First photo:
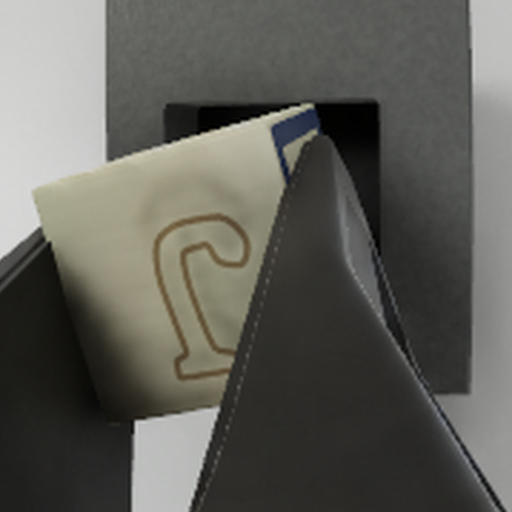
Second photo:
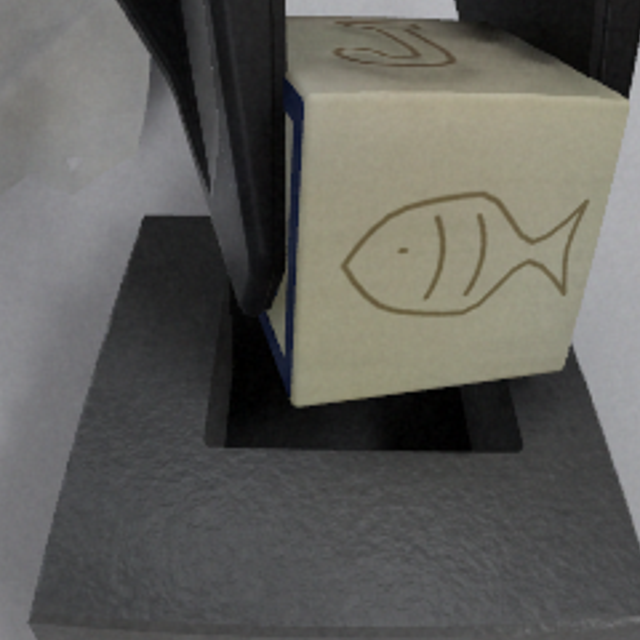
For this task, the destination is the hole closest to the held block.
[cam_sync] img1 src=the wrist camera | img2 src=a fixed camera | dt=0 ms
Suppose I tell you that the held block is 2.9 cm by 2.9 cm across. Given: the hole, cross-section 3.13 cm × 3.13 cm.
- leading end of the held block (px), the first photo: (244,230)
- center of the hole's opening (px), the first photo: (270,211)
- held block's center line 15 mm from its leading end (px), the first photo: (215,255)
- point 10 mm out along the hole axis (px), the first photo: (254,218)
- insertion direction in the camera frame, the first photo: [0.19, -0.02, 0.98]
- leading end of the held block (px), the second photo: (388,310)
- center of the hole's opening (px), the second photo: (359,343)
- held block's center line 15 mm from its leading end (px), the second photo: (403,184)
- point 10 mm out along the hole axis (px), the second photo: (367,269)
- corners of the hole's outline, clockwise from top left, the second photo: (229,259), (476,267), (525,452), (202,447)
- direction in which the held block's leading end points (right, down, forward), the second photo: [-0.07, 0.79, 0.60]
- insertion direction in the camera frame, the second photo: [-0.06, 0.73, 0.68]
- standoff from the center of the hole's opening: 3 mm
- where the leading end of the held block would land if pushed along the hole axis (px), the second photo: (386,330)
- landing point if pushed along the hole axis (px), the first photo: (249,228)
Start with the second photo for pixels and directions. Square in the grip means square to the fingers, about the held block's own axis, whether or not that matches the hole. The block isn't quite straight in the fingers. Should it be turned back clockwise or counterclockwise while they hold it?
It should be turned back clockwise, 2.1 degrees.
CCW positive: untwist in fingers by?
-2.1°
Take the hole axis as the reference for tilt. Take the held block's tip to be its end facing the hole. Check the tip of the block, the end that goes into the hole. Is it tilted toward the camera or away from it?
Toward the camera
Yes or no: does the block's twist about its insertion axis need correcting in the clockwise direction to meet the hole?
Yes
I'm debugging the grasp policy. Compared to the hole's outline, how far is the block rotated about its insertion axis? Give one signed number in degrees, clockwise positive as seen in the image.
-14.7°
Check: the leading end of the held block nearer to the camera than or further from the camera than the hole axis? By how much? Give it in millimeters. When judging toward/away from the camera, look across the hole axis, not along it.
3 mm further
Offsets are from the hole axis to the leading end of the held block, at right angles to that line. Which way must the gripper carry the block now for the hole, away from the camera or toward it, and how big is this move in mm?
Toward the camera, 3 mm.
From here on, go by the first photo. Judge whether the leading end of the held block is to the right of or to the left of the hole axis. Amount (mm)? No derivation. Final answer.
3 mm left
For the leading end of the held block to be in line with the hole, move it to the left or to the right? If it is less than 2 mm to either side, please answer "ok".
right
